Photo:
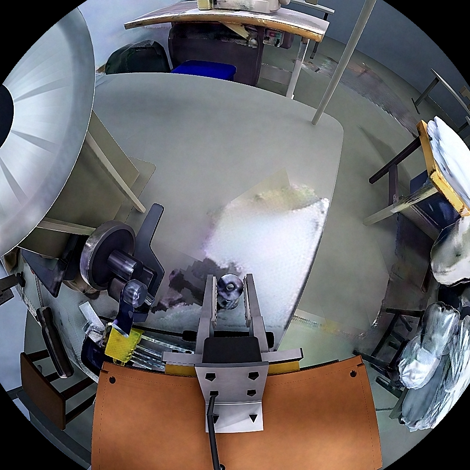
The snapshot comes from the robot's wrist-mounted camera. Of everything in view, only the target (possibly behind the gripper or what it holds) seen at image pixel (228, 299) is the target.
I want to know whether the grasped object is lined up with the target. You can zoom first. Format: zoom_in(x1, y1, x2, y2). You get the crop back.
zoom_in(180, 220, 280, 320)
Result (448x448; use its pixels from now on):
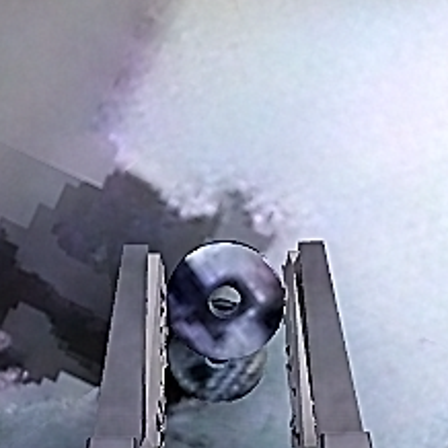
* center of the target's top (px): (217,355)
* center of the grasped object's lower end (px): (225,296)
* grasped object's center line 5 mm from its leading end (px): (225,299)
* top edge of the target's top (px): (217,305)
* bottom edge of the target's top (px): (217,404)
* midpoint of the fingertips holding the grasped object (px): (224,274)
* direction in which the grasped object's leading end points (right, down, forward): [-0.03, 0.14, 0.99]
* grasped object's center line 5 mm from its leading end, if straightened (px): (225,297)
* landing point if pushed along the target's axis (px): (224,292)
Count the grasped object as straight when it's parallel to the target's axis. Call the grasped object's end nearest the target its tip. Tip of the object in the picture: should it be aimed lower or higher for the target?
lower
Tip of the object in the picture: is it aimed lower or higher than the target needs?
higher
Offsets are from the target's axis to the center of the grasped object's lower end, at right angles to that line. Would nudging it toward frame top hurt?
Yes
